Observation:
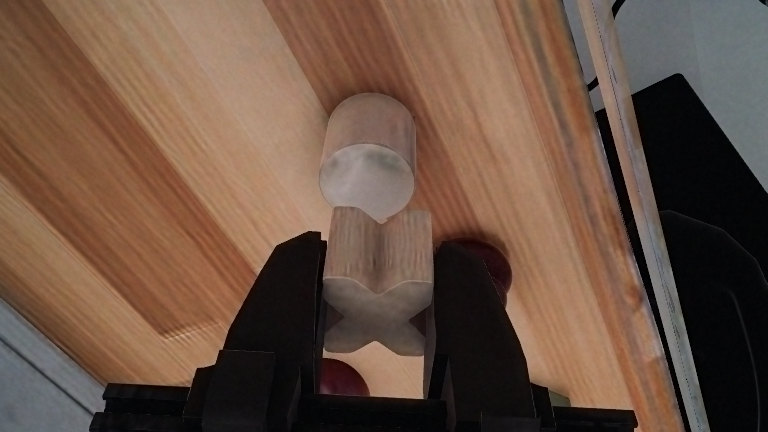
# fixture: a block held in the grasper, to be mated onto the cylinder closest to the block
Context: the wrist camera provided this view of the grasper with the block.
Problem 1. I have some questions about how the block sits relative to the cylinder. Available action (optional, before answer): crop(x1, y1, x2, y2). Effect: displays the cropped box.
crop(210, 70, 530, 390)
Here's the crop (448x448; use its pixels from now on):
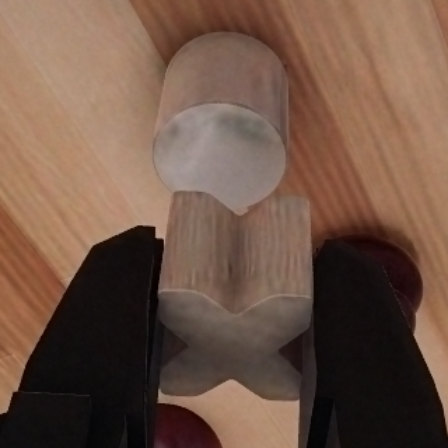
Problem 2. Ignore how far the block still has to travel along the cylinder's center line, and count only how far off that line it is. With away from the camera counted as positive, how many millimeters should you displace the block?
4.3 mm
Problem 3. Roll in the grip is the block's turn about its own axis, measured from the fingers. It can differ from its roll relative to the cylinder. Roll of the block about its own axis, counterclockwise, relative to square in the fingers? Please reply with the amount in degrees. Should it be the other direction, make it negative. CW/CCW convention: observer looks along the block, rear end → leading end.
0.7
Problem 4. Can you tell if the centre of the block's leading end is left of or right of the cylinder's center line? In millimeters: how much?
4.8 mm right
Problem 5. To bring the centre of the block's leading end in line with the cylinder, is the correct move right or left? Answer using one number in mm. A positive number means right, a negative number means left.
-4.8
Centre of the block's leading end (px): [237, 246]
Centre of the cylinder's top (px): [219, 159]
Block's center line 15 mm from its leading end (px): [235, 306]
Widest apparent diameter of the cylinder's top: 138 px
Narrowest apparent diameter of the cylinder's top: 111 px
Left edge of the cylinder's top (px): [150, 154]
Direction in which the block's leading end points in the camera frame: [0.03, -0.63, 0.77]
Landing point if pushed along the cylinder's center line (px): [243, 144]
